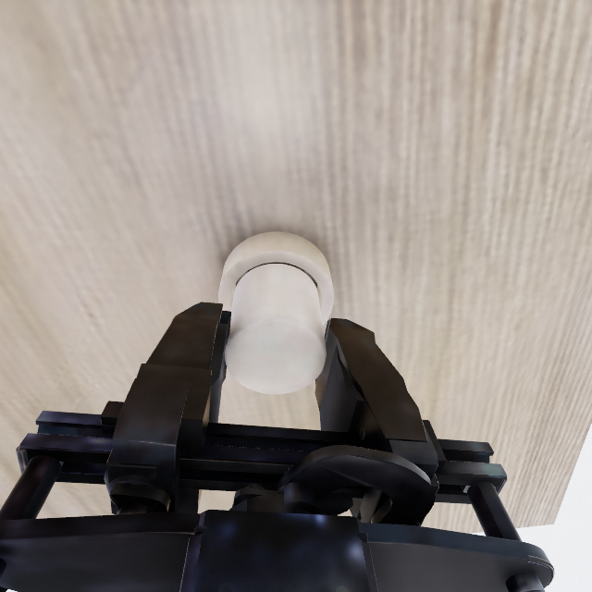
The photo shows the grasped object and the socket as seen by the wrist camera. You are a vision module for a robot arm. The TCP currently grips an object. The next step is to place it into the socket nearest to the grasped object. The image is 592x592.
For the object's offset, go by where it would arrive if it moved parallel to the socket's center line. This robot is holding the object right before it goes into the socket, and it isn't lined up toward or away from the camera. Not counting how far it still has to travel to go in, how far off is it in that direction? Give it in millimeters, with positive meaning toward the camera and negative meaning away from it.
+3.5 mm

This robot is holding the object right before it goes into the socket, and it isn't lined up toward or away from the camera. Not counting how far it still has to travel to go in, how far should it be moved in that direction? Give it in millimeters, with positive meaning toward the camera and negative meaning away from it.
-3.5 mm

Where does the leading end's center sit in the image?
(276, 300)

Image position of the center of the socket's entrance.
(276, 302)

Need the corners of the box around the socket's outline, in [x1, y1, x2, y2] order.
[230, 263, 321, 336]

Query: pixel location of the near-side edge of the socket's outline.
(276, 262)

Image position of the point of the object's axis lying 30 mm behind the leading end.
(275, 359)

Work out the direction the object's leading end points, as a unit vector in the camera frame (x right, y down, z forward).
[-0.03, -0.55, 0.83]

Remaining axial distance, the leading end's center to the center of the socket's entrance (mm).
3.8 mm

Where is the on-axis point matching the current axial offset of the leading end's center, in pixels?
(276, 308)

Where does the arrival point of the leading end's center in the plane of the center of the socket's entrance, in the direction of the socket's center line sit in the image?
(276, 293)
